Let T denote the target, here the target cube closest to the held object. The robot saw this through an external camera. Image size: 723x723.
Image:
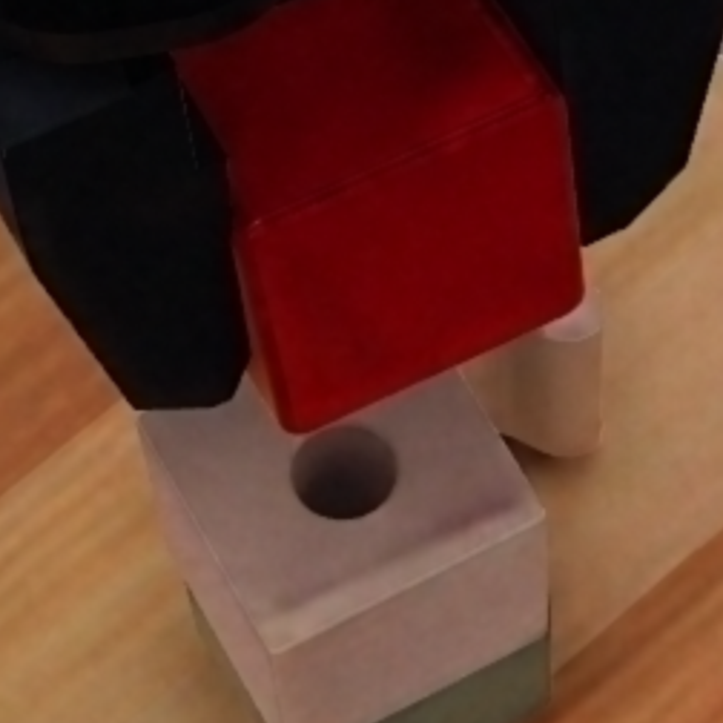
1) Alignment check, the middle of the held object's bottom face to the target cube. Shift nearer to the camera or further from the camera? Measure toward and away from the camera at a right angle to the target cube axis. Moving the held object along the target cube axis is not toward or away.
Nearer

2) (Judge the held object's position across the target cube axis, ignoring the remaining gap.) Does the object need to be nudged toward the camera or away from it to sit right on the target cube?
Toward it

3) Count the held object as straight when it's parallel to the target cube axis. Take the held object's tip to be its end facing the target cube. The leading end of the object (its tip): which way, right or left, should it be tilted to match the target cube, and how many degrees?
Left, 2°

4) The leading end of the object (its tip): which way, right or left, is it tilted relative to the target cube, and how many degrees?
Right, 2°

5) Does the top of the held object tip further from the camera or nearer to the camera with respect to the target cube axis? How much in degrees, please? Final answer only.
Further, 8°

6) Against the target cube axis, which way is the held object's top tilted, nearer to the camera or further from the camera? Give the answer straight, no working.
Further

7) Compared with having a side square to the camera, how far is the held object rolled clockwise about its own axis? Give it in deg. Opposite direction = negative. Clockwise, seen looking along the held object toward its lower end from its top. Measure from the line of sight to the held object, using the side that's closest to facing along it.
-18
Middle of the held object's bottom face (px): (364, 259)
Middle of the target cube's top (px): (339, 463)
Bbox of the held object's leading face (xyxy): [145, 81, 590, 449]
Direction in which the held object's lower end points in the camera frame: [0.06, 0.54, 0.84]
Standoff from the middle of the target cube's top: 33.6 mm
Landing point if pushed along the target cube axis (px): (384, 435)
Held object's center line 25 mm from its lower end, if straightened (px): (347, 104)
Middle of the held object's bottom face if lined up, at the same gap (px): (315, 289)
